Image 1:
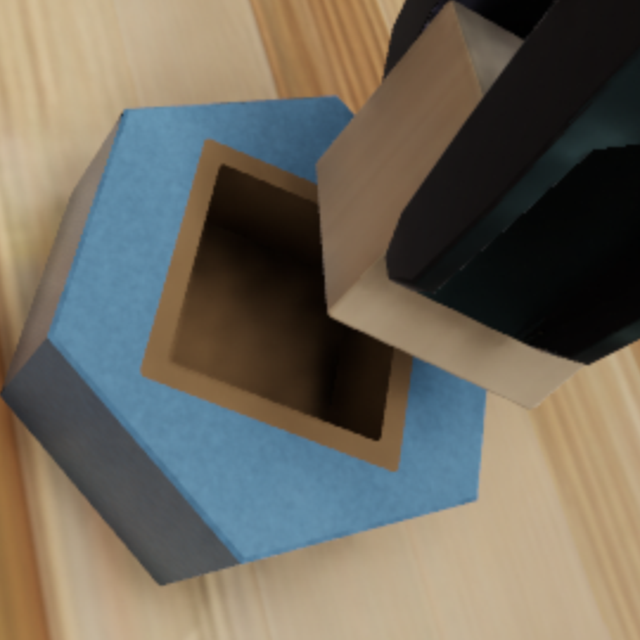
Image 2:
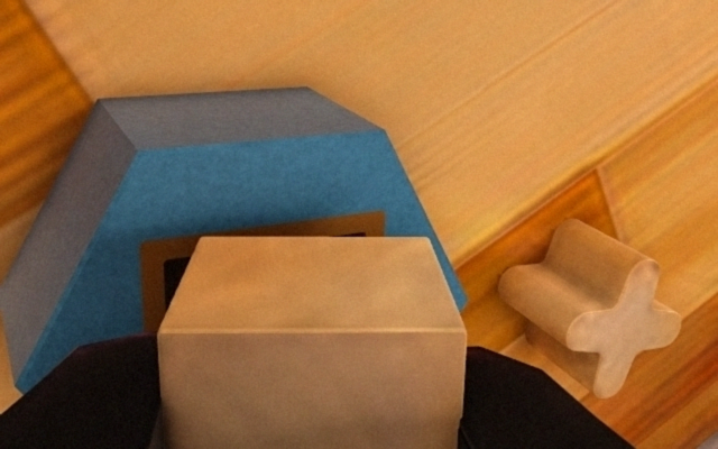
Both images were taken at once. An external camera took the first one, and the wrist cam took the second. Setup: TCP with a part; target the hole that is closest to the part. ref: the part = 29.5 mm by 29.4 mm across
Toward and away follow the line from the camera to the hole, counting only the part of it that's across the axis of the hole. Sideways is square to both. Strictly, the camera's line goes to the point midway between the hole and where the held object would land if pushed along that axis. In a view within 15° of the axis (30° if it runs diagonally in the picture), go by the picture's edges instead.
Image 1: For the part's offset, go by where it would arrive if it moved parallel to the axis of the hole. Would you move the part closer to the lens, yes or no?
Yes
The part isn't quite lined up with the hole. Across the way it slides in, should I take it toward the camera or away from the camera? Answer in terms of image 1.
toward
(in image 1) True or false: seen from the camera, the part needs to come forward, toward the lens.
True
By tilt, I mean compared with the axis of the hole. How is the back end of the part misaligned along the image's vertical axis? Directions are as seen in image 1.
Tilted up
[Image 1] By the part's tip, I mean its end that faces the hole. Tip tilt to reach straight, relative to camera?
22° away from the camera.
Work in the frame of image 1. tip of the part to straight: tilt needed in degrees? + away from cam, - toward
+22°
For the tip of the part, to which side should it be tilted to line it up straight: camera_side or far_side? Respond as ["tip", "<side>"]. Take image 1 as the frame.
["tip", "far_side"]
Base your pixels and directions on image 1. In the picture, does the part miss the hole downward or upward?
It misses downward in the picture.
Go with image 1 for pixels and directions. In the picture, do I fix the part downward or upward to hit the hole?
Fix it upward in the picture.
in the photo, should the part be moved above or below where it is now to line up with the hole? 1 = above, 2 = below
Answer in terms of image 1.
1
